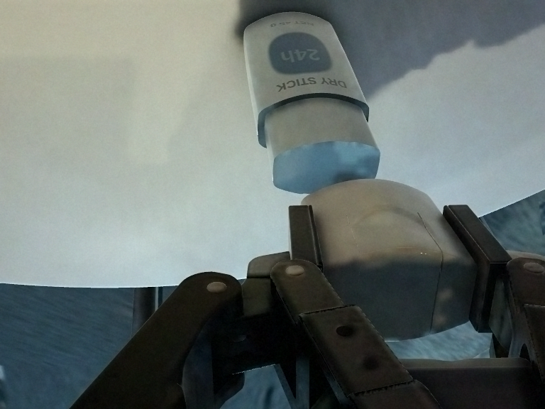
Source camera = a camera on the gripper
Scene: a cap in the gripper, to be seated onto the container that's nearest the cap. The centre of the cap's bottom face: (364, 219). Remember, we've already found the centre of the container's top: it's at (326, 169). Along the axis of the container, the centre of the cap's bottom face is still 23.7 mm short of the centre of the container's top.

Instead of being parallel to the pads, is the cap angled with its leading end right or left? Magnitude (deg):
left, 1°
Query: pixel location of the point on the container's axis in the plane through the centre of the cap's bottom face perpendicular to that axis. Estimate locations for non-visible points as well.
(340, 214)
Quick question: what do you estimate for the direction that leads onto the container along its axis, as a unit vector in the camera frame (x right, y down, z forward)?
[-0.12, -0.69, 0.71]
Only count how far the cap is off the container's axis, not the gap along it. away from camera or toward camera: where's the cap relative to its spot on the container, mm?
away from camera, 5.9 mm
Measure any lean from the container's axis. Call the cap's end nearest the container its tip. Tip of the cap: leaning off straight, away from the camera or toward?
Away
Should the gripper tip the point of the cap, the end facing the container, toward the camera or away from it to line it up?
Toward the camera
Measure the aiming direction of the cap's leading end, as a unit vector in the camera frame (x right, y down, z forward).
[-0.03, -0.44, 0.90]
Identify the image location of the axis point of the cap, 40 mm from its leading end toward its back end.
(391, 287)
